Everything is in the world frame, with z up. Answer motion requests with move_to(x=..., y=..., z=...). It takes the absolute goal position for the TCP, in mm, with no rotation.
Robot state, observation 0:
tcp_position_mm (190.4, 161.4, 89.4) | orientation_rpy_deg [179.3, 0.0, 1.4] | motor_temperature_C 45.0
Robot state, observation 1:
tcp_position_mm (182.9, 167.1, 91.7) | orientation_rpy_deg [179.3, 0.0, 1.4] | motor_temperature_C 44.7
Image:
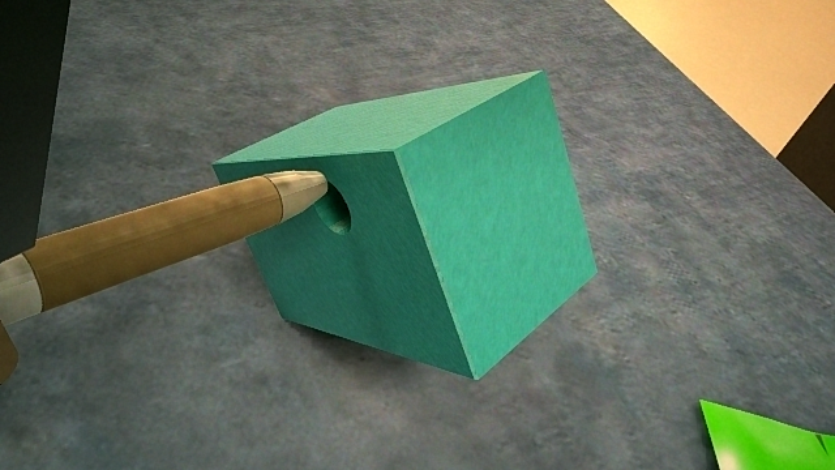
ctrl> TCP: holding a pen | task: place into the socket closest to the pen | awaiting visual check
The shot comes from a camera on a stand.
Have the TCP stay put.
move_to(x=182.9, y=167.1, z=91.7)
